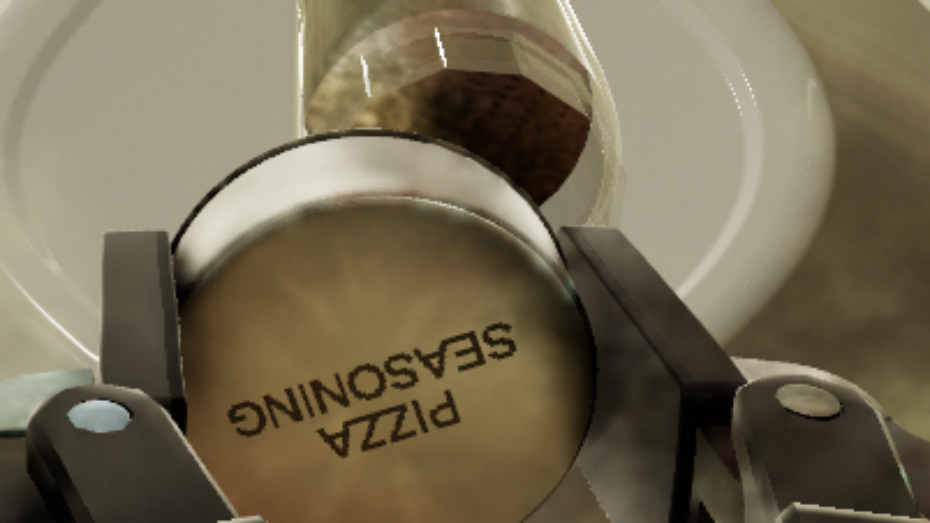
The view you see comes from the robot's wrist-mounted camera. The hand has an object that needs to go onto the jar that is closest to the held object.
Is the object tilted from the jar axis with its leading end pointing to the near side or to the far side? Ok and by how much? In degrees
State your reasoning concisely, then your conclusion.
Leading end at (361, 318)
10 mm back along its center line: (372, 369)
If it were straight, that would be at (364, 371)
The difference has a component of 0.9 px to the near side
At about 8.6 px/mm, that's 0.9 / 8.6 = 0.1 mm
Its back end leans asin(0.1 / 10) = 1° that way, so its leading end points to the far side
So: far side, 1 deg
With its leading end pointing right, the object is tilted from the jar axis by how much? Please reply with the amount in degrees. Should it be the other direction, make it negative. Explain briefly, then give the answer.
Leading end at (361, 318)
10 mm back along its center line: (372, 369)
If it were straight, that would be at (364, 371)
The difference has a component of 8.0 px right
At about 9.96 px/mm, that's 8.0 / 9.96 = 0.8 mm
Its back end leans asin(0.8 / 10) = 5° that way, so its leading end points left
So: -5
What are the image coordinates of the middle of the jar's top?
(466, 203)
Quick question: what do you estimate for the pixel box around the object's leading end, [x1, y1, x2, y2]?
[153, 126, 571, 495]
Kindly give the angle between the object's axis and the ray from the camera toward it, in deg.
31 deg
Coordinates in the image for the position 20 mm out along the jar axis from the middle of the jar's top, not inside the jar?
(484, 288)
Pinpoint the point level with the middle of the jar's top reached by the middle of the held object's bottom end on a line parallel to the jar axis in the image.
(355, 220)
